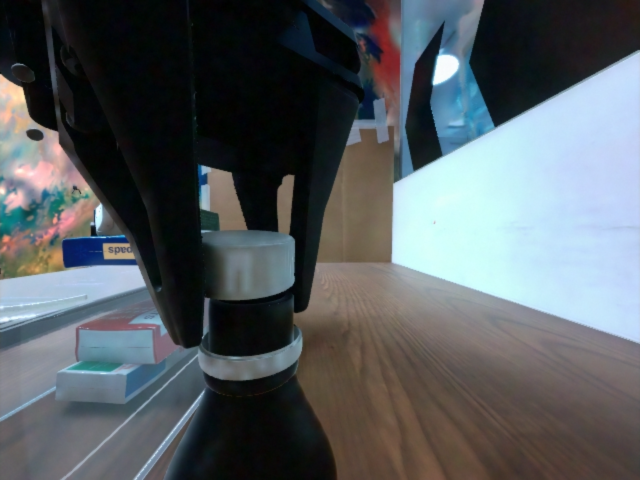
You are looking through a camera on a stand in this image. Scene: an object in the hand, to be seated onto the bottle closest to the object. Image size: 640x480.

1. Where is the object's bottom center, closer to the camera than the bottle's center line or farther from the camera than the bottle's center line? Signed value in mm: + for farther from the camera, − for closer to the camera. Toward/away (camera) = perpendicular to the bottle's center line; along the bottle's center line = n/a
1

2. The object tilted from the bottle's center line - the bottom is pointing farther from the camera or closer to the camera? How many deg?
Farther, 8.0°

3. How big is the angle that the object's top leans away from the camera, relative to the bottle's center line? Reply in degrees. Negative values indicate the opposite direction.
-8.0
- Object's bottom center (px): (244,280)
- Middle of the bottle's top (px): (252,295)
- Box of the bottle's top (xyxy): [208, 286, 293, 307]
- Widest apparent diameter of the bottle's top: 86 px
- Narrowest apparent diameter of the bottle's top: 20 px
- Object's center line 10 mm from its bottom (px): (244,248)
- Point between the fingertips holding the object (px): (247,326)
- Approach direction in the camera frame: [0.00, 1.00, 0.03]
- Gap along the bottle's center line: 4 mm
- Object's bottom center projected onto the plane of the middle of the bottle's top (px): (244,294)
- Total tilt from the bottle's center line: 8.0°
